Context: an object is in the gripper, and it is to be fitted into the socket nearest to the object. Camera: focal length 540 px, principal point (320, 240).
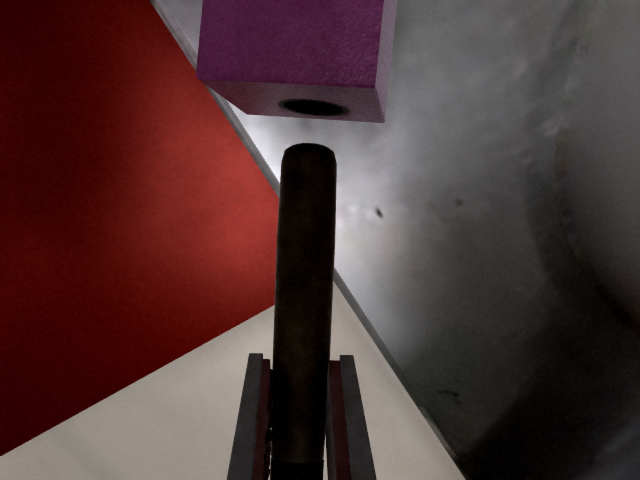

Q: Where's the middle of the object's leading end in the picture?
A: (309, 150)

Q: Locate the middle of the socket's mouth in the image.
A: (313, 108)

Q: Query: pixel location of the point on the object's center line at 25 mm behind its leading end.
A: (306, 235)

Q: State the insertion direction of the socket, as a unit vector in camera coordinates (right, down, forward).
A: [0.10, -0.99, -0.02]

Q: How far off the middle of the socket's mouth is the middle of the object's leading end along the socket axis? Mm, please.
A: 11 mm

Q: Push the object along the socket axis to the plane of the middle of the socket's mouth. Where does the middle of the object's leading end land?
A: (313, 110)

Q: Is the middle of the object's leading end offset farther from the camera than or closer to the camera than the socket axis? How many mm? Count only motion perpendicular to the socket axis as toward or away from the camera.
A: 3 mm farther

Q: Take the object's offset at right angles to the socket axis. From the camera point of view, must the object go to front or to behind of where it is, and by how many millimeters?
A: To front, 3 mm

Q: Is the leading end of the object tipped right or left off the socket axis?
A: Left

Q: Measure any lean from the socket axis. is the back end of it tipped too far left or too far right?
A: right

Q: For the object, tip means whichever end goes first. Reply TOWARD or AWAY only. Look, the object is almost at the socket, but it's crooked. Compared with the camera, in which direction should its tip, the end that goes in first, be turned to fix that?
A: TOWARD

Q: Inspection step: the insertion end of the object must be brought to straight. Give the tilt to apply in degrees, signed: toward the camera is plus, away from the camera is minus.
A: 11°
